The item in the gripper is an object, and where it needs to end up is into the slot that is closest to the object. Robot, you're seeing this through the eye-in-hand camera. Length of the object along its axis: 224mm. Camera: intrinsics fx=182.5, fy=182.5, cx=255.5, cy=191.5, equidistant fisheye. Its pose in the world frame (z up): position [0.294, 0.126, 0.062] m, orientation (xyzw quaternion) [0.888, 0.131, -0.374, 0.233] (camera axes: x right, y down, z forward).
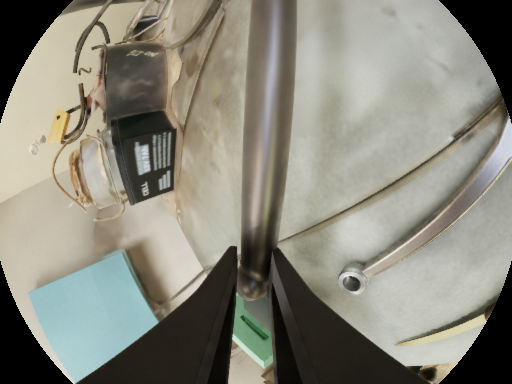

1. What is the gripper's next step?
Tilt the object's tail end 5 degrees left, pivoting on its leading end. Shift the object 0.47 cm left and 0.67 cm away from the camera. Then guide it straight in.
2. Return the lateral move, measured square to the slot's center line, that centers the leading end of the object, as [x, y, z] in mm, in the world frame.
[-8.1, -1.5, 0.0]
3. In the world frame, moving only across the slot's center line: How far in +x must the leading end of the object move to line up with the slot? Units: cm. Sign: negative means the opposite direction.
-0.81
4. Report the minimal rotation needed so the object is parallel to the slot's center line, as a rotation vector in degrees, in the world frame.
[3, 1, 4]
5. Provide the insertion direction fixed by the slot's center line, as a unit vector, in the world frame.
[0.18, -0.98, 0.00]
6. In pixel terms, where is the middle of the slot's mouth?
(253, 327)
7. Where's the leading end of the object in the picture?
(258, 320)
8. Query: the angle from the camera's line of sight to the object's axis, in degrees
26 degrees
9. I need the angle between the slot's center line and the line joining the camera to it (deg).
25 degrees
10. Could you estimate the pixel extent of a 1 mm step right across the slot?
1.2
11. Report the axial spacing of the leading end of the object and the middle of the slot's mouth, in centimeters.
2.73 cm
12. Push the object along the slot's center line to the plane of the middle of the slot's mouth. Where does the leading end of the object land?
(260, 333)
